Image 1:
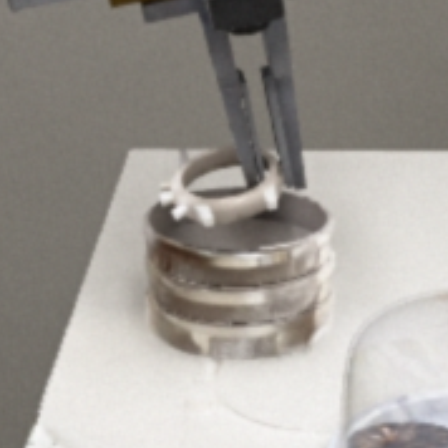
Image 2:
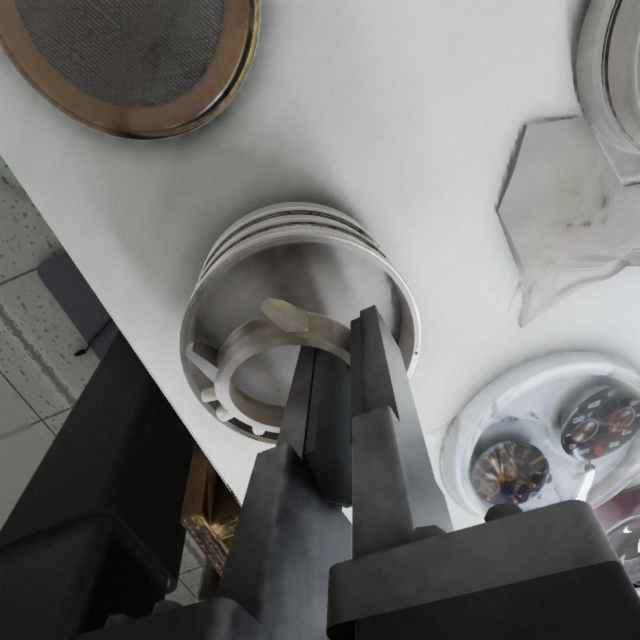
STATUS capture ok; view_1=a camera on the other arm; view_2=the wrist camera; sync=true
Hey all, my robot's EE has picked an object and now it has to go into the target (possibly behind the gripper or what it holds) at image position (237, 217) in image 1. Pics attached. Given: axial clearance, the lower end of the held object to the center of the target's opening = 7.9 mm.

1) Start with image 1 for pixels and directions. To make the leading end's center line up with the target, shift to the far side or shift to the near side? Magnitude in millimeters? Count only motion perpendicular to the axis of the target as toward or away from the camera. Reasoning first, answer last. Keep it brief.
Image 1: leading end at (229, 194), target at (237, 217)
Image 2: leading end at (292, 364), target at (303, 351)
Let g be the gap along the axis, d the offset away from image 1's camera, and s the offset to the right in image 1
s ≈ -2.9 mm
In image 1 it looks 8.2 mm out along the axis: 0.94 g + 0.34 d = 8.2
In image 2 it looks 2.8 mm out along the axis: 0.5 g - 0.83 d - 0.25 s = 2.8
Solving: g = 7.9 mm, d = 2.3 mm
Answer: near side, 2.3 mm
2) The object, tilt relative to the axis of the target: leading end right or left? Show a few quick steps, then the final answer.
Leading end at (229, 194)
10 mm back along its center line: (225, 170)
If it were straight, that would be at (229, 167)
The difference has a component of 4.5 px left
At about 2.81 px/mm, that's 4.5 / 2.81 = 1.6 mm
Its tail end leans asin(1.6 / 10) = 9° that way, so its leading end points right
Answer: right
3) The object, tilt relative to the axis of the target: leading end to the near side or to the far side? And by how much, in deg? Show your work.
If it were straight, the object would be seen about 71° from end-on
It's seen about 58° from end-on
Its tail end leans 71 - 58 = 13° to the near side, so its leading end points to the far side
Answer: far side, 13 deg
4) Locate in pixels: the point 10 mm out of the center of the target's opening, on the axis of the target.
(237, 190)
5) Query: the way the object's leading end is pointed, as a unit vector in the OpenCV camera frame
[0.17, 0.84, 0.52]
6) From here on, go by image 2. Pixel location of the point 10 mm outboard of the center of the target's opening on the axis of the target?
(307, 370)
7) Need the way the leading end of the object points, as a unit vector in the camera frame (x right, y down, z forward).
[-0.06, -0.67, 0.74]
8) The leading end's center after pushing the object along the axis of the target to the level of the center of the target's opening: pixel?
(291, 349)
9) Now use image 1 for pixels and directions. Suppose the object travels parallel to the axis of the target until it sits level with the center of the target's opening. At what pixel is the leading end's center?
(229, 215)
